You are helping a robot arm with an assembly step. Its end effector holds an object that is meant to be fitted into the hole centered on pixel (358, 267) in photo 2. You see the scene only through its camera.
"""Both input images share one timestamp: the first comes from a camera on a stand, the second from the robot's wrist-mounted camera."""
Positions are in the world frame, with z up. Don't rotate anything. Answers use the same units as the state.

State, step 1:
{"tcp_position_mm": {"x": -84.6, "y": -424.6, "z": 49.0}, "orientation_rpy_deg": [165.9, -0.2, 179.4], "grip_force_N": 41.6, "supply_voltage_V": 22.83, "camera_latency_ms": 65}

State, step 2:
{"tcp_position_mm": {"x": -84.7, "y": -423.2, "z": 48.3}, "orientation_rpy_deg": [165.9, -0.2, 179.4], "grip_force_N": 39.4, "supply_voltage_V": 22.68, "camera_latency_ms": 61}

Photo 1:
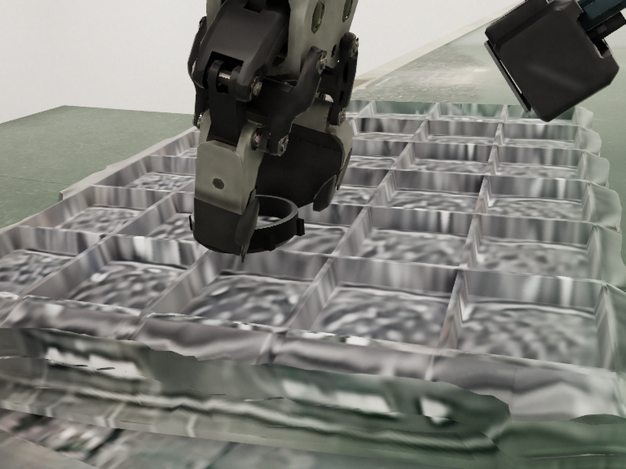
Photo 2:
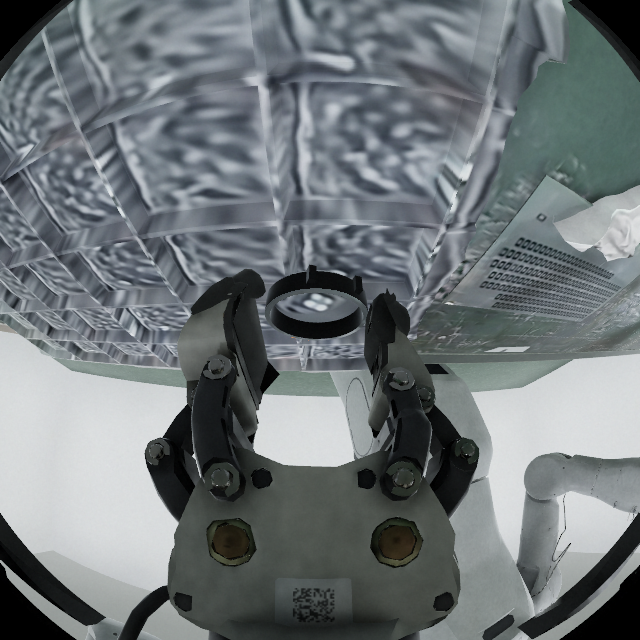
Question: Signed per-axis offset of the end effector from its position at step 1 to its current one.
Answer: {"x": -0.1, "y": 1.4, "z": -0.7}
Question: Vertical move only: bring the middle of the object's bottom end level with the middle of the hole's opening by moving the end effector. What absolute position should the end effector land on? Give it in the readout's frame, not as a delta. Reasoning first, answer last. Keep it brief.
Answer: Now at {"x": -84.7, "y": -423.2, "z": 48.3}
Move by {"x": 0.0, "y": 0.0, "z": -12.2}
x: -84.7 + 0.0 = -84.7
y: -423.2 + 0.0 = -423.2
z: 48.3 - 12.2 = 36.1
Final answer: {"x": -84.7, "y": -423.2, "z": 36.1}
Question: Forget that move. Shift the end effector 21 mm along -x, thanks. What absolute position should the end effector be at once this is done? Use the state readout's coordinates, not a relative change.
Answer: {"x": -105.7, "y": -423.2, "z": 48.3}
